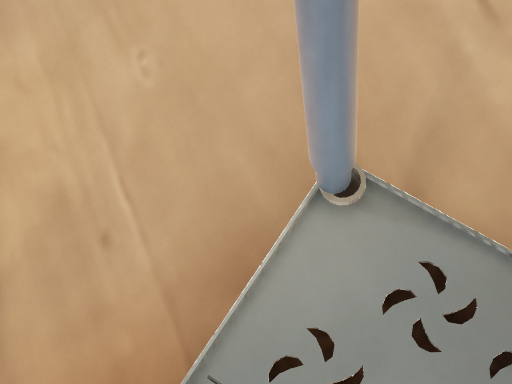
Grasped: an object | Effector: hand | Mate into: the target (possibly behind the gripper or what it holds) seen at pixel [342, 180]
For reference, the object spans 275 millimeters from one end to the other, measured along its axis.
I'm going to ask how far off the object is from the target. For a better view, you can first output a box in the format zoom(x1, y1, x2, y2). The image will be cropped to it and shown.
zoom(260, 100, 380, 220)
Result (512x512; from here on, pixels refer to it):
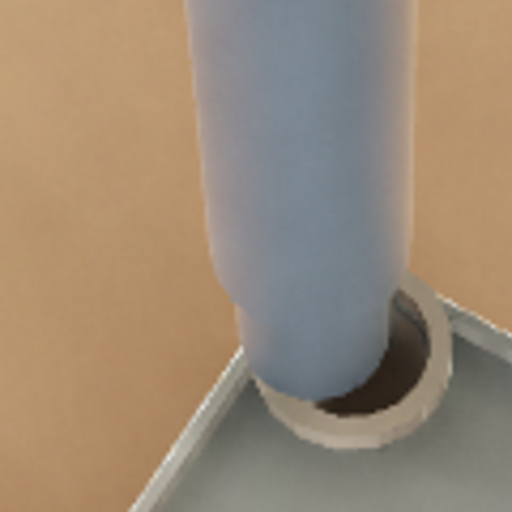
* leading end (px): (313, 330)
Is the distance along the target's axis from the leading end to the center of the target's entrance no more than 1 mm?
yes
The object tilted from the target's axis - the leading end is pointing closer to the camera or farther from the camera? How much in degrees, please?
0.3 degrees closer
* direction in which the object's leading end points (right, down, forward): [0.10, 0.38, 0.92]
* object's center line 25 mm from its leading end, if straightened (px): (305, 204)
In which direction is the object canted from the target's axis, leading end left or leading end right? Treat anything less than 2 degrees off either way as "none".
none
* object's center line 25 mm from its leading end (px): (308, 202)
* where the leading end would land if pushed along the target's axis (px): (314, 332)
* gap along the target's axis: 1 mm
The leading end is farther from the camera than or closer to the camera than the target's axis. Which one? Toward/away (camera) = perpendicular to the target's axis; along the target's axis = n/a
farther
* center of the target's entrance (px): (351, 344)
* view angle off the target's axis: 22.7 degrees
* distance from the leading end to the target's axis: 3 mm
